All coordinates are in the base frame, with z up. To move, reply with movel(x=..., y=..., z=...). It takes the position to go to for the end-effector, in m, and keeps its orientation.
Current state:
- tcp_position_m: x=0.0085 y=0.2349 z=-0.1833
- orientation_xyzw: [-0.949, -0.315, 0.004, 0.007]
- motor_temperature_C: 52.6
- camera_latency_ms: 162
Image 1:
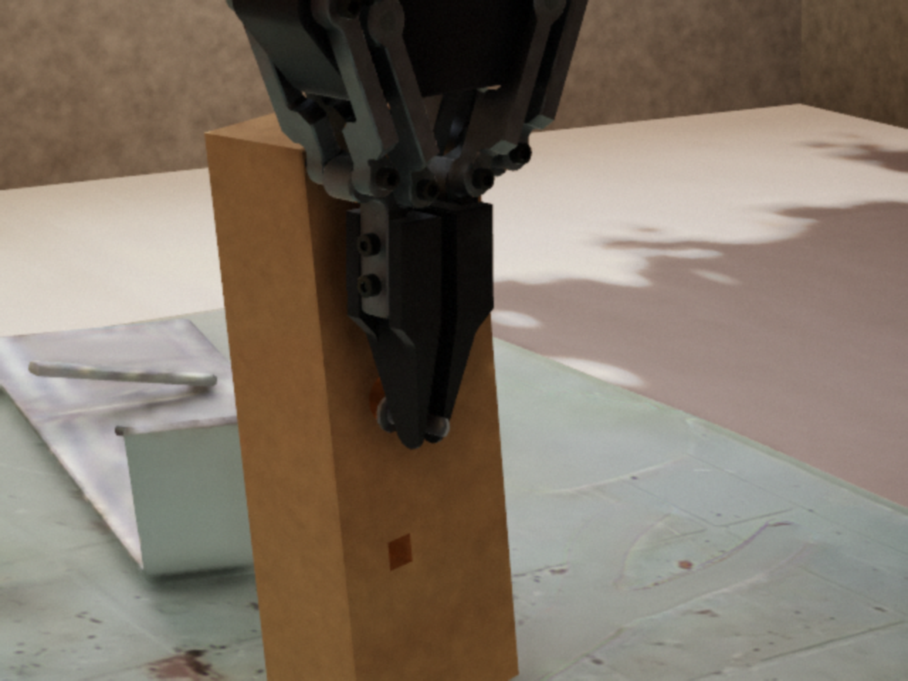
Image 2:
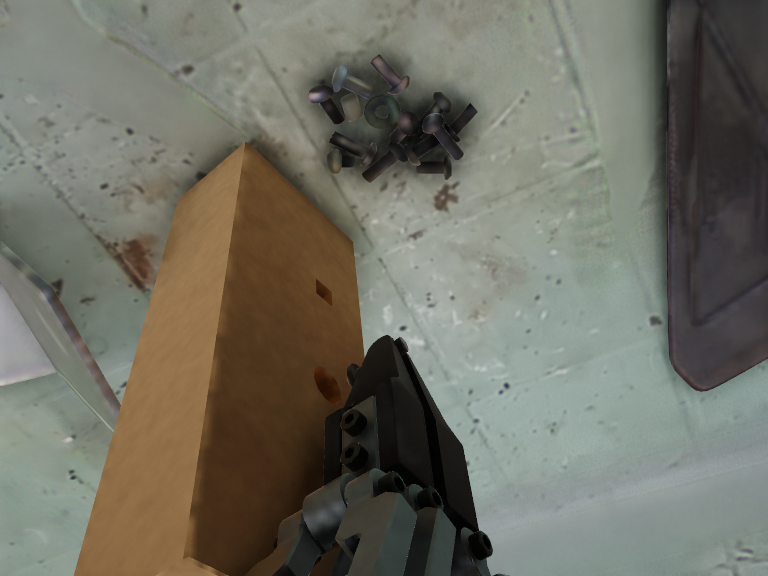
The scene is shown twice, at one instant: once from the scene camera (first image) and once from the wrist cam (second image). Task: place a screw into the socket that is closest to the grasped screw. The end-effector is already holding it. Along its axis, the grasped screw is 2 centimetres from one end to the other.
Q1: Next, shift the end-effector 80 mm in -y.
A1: movel(x=0.0085, y=0.1549, z=-0.1833)
